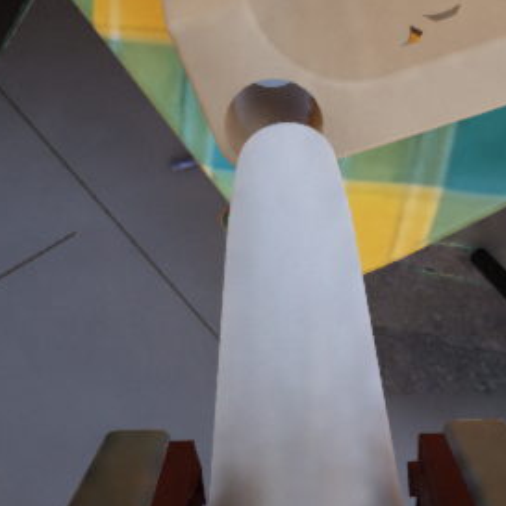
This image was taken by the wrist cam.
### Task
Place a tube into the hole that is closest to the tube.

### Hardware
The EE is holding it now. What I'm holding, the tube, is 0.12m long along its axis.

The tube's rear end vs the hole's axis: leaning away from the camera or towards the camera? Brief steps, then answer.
Leading end at (286, 168)
50 mm back along its center line: (298, 385)
If it were straight, that would be at (295, 396)
The difference has a component of 10.8 px towards the camera
At about 6.84 px/mm, that's 10.8 / 6.84 = 1.6 mm
Its rear end leans asin(1.6 / 50) = 2° that way, so its leading end points away from the camera
Answer: towards
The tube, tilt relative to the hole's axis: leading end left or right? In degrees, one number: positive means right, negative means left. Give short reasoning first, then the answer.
Leading end at (286, 168)
50 mm back along its center line: (298, 385)
If it were straight, that would be at (295, 396)
The difference has a component of 3.7 px right
At about 9.38 px/mm, that's 3.7 / 9.38 = 0.4 mm
Its rear end leans asin(0.4 / 50) = 0° that way
Answer: 0
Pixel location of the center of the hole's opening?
(273, 126)
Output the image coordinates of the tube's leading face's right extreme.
(337, 166)
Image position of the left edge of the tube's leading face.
(236, 169)
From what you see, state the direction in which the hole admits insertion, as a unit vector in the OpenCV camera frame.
[-0.01, -0.64, 0.77]
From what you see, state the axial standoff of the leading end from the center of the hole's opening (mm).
14.6 mm
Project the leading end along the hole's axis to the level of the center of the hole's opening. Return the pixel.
(285, 124)
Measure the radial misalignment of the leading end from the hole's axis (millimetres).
1.9 mm
